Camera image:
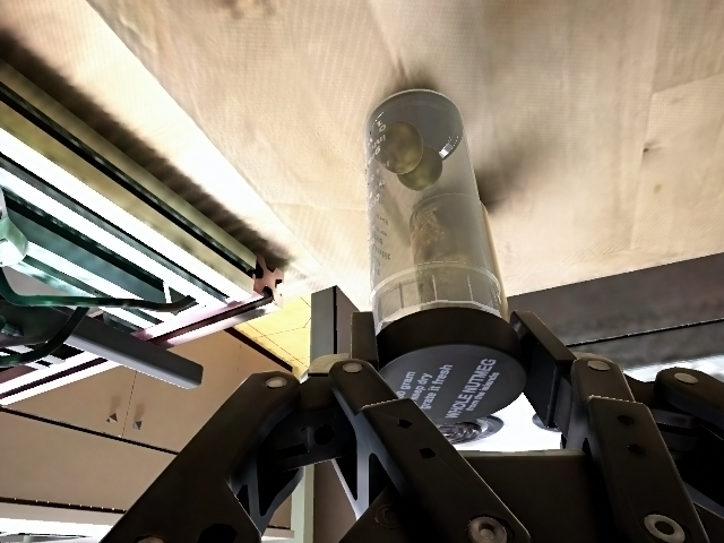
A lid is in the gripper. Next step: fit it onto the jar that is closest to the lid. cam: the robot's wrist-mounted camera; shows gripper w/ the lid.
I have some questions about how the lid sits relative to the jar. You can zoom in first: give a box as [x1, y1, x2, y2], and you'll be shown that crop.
[350, 260, 560, 470]
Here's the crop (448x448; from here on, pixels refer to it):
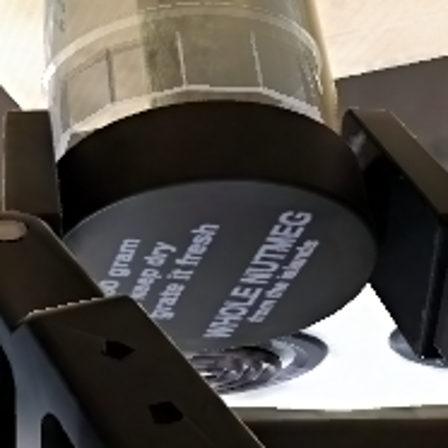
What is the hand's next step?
Swing the lid's rear end 11° farther from the camera, pivoting on its leading end. Then push it straight on.
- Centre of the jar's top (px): (189, 151)
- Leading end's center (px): (199, 200)
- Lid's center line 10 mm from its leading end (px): (207, 256)
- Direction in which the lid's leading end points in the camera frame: [0.00, -0.73, 0.69]
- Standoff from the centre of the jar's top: 8.3 mm
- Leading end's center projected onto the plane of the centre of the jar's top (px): (192, 152)
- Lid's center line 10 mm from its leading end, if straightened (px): (207, 261)
